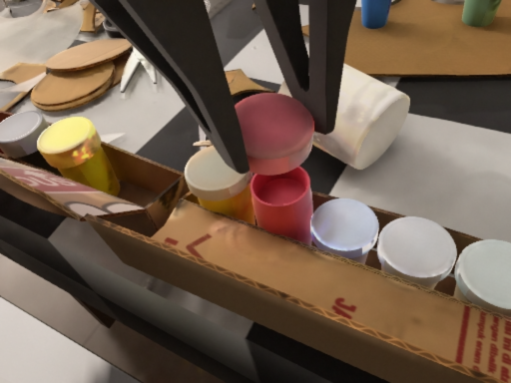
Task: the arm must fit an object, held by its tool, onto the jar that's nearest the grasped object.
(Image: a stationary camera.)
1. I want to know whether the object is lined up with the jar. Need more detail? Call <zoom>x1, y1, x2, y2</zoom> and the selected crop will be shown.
<zoom>180, 100, 360, 280</zoom>
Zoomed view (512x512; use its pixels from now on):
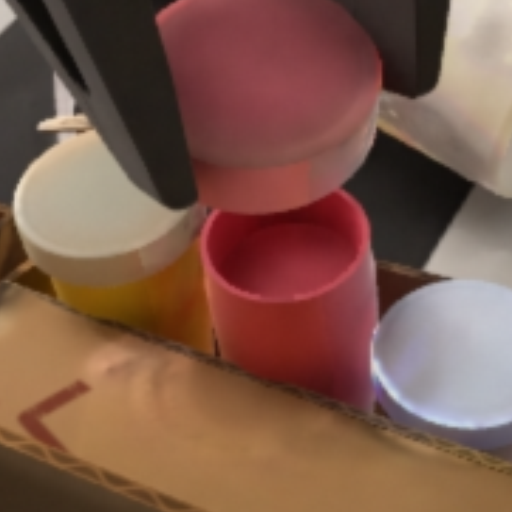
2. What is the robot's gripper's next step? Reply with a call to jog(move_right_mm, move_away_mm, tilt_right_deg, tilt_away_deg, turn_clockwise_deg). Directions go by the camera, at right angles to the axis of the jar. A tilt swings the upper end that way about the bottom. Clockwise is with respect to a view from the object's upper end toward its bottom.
jog(1.6, 5.1, -6, 10, 0)
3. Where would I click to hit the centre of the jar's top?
(283, 236)
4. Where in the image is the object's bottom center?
(253, 116)
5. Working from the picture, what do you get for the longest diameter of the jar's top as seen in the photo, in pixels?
170 px
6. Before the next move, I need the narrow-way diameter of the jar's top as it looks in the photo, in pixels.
124 px
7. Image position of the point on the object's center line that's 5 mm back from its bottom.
(253, 89)
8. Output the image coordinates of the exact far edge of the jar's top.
(274, 177)
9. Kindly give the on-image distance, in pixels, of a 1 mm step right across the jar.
6.8
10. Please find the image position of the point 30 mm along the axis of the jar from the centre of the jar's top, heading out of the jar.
(260, 77)
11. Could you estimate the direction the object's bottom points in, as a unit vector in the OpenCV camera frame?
[0.03, 0.54, 0.84]
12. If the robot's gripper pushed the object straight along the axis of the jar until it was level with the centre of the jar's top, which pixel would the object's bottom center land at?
(277, 264)
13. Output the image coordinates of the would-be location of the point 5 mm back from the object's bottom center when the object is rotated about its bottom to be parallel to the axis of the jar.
(249, 85)
